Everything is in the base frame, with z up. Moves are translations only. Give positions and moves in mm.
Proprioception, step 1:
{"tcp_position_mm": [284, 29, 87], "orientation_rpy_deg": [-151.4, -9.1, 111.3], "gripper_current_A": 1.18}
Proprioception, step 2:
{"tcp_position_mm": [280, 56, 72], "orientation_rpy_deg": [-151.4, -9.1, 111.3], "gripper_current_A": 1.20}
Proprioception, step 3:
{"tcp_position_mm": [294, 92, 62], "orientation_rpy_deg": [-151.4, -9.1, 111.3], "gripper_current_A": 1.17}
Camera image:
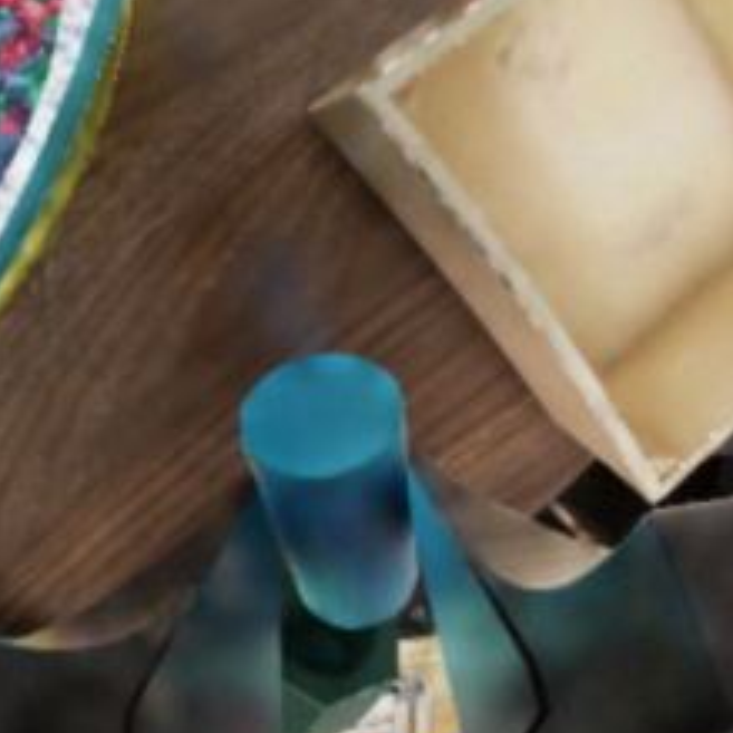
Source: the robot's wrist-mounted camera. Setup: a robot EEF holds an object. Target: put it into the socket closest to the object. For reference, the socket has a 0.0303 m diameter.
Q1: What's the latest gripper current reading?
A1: 1.17 A
